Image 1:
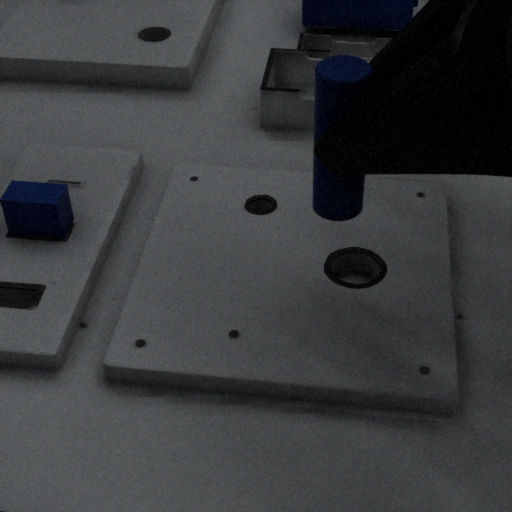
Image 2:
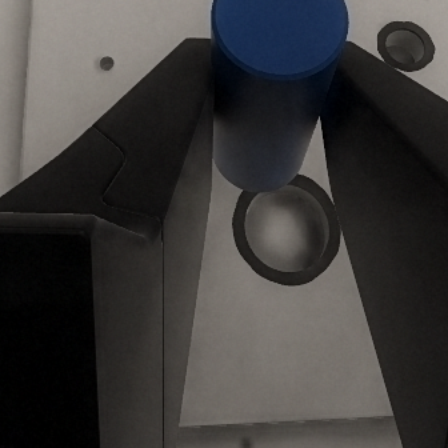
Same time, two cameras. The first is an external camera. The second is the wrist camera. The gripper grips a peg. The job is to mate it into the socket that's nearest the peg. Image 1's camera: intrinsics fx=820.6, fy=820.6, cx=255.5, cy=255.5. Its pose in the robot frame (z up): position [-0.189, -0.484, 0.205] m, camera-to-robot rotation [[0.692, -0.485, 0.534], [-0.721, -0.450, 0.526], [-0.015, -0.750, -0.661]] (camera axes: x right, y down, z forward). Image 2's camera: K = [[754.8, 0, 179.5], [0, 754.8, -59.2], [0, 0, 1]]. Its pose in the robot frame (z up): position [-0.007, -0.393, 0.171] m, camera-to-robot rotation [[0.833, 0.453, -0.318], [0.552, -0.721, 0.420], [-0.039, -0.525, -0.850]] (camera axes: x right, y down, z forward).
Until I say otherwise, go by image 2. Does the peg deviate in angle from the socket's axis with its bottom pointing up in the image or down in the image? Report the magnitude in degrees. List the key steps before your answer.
Bottom at (257, 145)
30 mm back along its center line: (268, 78)
If it were straight, that would be at (268, 82)
The difference has a component of 3.5 px up in the image
At about 6.82 px/mm, that's 3.5 / 6.82 = 0.5 mm
Its rear end leans asin(0.5 / 30) = 1° that way, so its bottom points down in the image
=> Down, 1°
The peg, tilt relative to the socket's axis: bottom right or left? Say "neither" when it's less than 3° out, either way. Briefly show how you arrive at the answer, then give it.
Bottom at (257, 145)
30 mm back along its center line: (268, 78)
If it were straight, that would be at (268, 82)
The difference has a component of 0.5 px right
At about 7.21 px/mm, that's 0.5 / 7.21 = 0.1 mm
Its rear end leans asin(0.1 / 30) = 0° that way
=> neither
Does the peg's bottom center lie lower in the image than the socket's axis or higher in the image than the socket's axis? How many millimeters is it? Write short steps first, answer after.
Bottom at (257, 145), socket at (286, 226)
Gap along the axis ≈ 31.6 mm
Pushed straight in, it lands at (250, 190)
Its miss has a component of 36.3 px up in the image
Scale that way ≈ 5.05 px/mm
Offset = 36.3 / 5.05 = 7.2 mm
=> Higher, 7.2 mm
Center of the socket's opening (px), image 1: (355, 267)
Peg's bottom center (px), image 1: (337, 206)
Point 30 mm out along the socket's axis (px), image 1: (361, 199)
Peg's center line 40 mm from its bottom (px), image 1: (342, 97)
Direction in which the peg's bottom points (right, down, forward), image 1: [0.03, 0.75, 0.66]
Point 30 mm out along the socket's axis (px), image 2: (301, 190)
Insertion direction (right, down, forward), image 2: [0.04, 0.53, 0.85]
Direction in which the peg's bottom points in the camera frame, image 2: [0.04, 0.54, 0.84]
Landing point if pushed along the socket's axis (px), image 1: (332, 278)
